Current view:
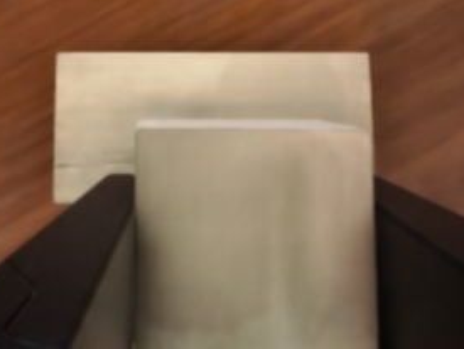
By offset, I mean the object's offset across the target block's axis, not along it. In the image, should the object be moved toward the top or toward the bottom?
Top
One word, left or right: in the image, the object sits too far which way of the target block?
right
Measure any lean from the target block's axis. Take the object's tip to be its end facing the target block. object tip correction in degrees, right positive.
2
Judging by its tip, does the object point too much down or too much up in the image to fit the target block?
up
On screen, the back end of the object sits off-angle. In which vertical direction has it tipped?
Down
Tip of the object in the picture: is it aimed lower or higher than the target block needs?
higher
